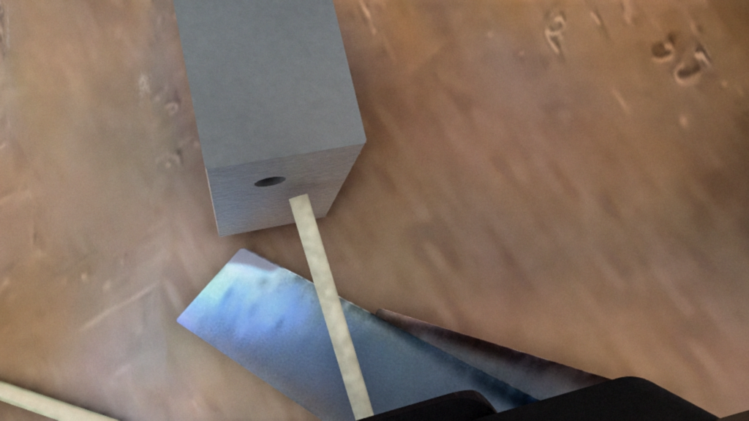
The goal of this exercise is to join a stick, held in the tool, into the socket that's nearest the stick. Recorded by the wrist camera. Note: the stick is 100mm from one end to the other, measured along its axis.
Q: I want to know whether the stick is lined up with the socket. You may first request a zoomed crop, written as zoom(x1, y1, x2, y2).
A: zoom(200, 140, 380, 320)
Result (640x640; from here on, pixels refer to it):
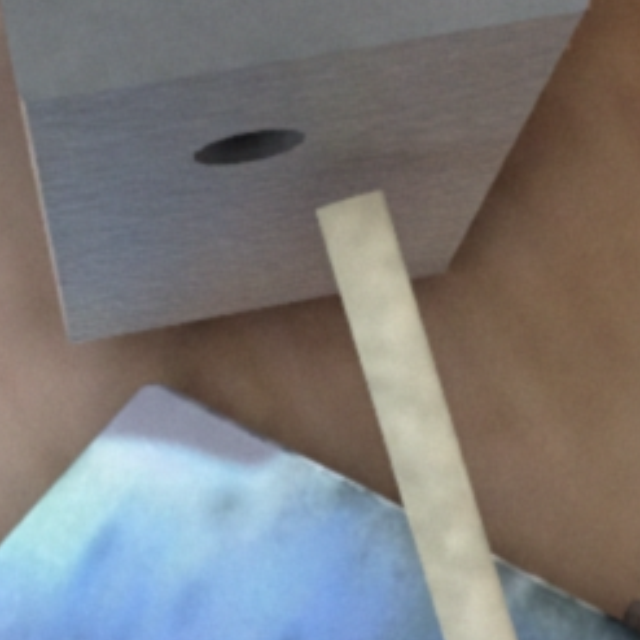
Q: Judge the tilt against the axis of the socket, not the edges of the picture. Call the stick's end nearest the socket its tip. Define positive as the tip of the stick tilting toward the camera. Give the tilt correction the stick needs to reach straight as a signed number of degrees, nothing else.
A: -10
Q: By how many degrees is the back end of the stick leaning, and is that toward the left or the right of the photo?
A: 5°, toward the right.
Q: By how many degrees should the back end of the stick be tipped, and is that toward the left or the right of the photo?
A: 5°, toward the left.
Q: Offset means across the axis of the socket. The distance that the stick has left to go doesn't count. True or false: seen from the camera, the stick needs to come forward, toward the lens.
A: True
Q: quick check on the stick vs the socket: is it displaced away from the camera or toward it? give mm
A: away from the camera, 9.9 mm
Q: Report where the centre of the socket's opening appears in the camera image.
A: (249, 147)
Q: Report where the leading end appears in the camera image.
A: (348, 200)
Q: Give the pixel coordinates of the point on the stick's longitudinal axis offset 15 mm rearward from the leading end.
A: (412, 409)
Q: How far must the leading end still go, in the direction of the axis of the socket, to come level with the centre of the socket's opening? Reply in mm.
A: 2.4 mm
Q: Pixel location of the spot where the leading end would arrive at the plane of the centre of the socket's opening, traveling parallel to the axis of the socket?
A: (341, 166)
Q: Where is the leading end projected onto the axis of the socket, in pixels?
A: (257, 183)
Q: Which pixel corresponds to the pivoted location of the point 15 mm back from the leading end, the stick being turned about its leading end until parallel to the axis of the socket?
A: (394, 412)
